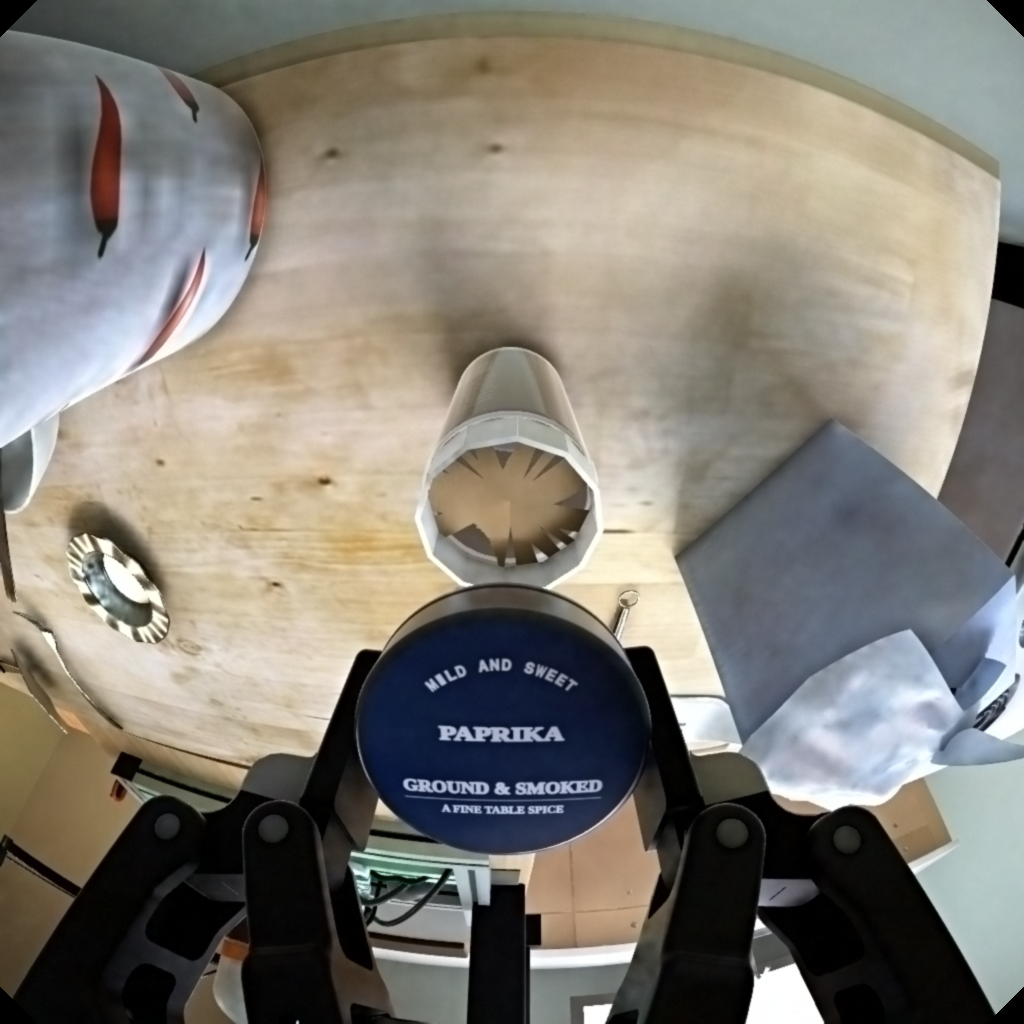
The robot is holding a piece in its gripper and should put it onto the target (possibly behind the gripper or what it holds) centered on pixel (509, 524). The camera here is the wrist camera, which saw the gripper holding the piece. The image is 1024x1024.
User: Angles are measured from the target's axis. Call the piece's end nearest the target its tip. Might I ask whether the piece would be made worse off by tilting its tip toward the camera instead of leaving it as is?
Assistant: No

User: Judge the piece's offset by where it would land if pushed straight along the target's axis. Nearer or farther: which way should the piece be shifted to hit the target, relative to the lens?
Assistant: Nearer

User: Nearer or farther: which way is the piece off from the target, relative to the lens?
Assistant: Farther
